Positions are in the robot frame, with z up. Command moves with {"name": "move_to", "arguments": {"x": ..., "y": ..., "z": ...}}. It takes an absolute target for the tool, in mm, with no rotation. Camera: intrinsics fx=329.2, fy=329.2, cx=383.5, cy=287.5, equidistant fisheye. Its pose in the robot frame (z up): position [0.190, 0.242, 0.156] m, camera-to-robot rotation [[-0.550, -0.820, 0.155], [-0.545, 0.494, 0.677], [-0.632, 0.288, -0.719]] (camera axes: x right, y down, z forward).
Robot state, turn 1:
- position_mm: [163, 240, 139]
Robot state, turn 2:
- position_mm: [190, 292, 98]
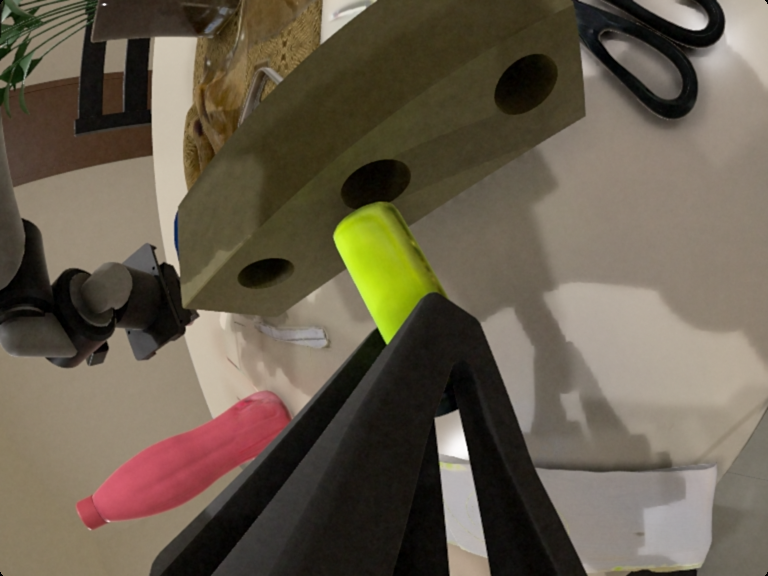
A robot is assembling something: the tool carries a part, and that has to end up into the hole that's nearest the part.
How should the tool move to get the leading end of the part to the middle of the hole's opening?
{"name": "move_to", "arguments": {"x": 195, "y": 286, "z": 94}}
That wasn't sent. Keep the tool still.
{"name": "move_to", "arguments": {"x": 190, "y": 292, "z": 98}}
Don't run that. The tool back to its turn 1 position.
{"name": "move_to", "arguments": {"x": 163, "y": 240, "z": 139}}
